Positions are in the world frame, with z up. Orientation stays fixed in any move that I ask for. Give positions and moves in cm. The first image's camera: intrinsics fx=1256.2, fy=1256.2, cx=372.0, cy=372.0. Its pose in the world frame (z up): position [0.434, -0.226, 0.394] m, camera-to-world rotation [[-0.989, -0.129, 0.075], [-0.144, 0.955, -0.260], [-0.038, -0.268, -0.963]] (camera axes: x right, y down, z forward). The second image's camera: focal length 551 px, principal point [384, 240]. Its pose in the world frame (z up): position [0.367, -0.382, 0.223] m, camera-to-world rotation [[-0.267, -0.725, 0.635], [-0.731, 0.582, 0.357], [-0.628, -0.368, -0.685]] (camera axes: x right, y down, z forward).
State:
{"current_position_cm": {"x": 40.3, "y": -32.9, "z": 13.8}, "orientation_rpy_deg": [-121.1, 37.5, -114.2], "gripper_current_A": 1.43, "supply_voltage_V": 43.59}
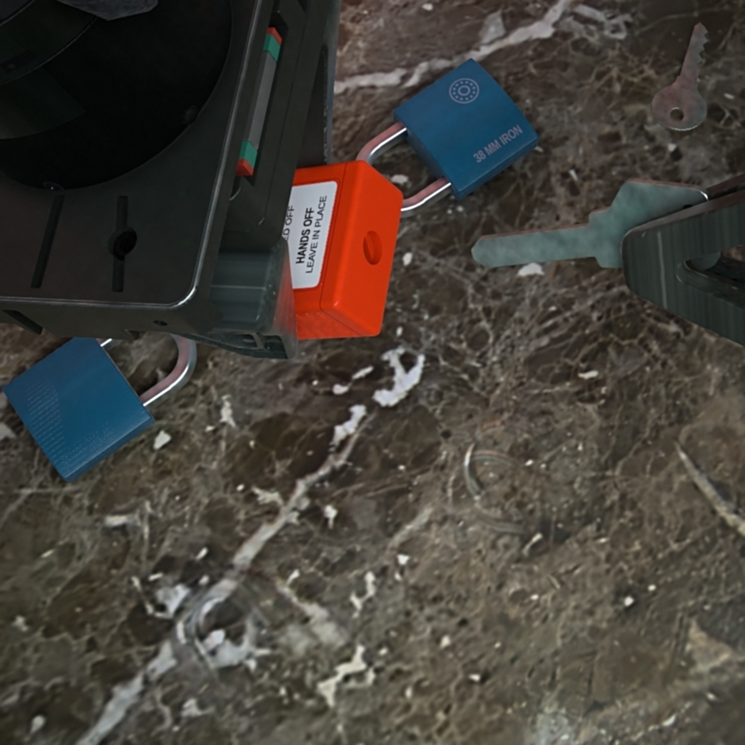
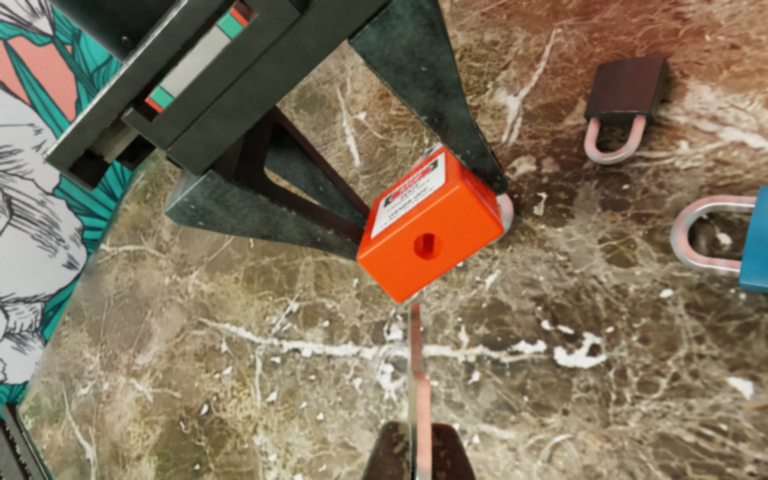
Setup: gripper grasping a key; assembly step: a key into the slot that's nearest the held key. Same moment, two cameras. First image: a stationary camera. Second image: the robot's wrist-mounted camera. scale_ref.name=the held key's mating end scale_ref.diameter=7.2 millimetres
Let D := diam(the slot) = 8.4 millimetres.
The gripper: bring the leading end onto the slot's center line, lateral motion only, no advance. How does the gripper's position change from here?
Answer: {"x": 0.0, "y": -0.4, "z": 0.0}
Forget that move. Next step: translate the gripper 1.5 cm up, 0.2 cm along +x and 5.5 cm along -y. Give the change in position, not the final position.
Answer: {"x": 0.2, "y": -5.5, "z": 1.5}
